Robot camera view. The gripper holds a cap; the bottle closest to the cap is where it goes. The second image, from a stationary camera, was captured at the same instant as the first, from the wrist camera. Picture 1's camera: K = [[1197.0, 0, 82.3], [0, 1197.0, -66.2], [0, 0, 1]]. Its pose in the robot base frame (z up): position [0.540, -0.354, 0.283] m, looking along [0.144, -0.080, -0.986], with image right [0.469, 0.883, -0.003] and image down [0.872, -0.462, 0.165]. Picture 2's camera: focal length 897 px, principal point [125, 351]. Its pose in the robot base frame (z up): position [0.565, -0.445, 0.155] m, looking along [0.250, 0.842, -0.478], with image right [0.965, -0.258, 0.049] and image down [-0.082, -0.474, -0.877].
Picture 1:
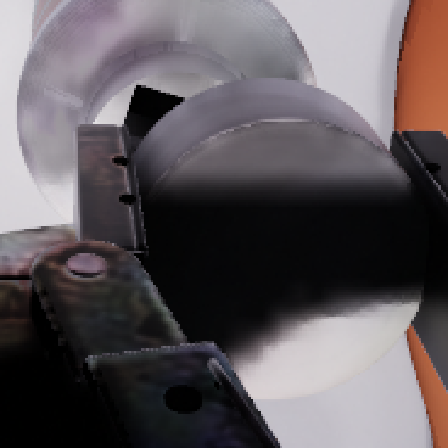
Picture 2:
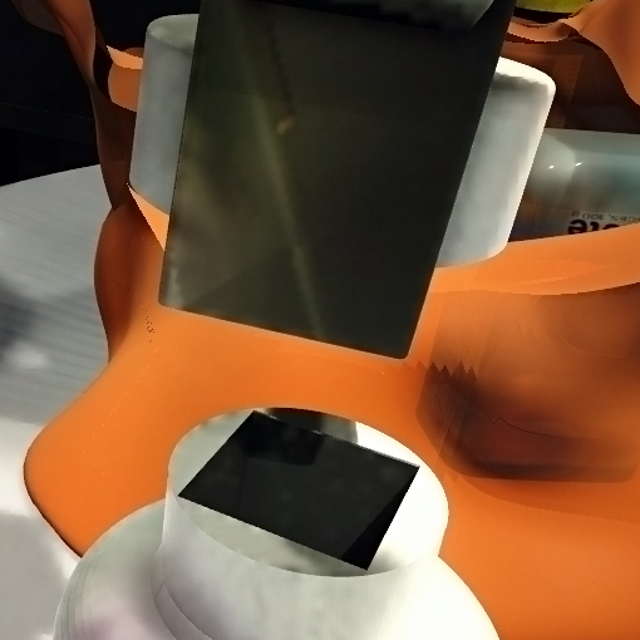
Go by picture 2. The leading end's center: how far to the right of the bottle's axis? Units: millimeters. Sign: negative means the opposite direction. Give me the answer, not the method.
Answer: -4.1
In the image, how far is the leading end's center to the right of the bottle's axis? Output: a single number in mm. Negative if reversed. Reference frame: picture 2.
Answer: -4.1
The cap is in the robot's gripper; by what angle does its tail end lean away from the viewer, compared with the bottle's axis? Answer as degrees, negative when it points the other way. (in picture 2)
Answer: 3
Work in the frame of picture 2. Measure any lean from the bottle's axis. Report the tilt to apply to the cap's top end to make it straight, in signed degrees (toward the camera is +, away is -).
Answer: +3°
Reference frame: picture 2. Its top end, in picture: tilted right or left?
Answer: right
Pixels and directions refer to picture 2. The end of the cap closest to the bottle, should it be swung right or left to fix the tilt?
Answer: It should be swung right.
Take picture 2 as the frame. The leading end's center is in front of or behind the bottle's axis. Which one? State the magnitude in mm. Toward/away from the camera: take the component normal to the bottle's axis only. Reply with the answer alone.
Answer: behind, 8.9 mm
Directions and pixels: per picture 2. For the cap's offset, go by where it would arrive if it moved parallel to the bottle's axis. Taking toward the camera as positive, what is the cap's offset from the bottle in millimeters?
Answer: -8.9 mm
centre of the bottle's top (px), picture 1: [177, 162]
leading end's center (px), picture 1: [258, 211]
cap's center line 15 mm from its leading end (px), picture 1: [280, 263]
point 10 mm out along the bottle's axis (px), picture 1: [182, 185]
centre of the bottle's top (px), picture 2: [305, 480]
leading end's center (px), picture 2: [313, 197]
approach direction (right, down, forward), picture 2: [-0.05, 0.88, 0.48]
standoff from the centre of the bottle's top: 29.6 mm
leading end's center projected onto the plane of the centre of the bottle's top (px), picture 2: [277, 432]
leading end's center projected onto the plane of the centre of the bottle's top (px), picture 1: [232, 140]
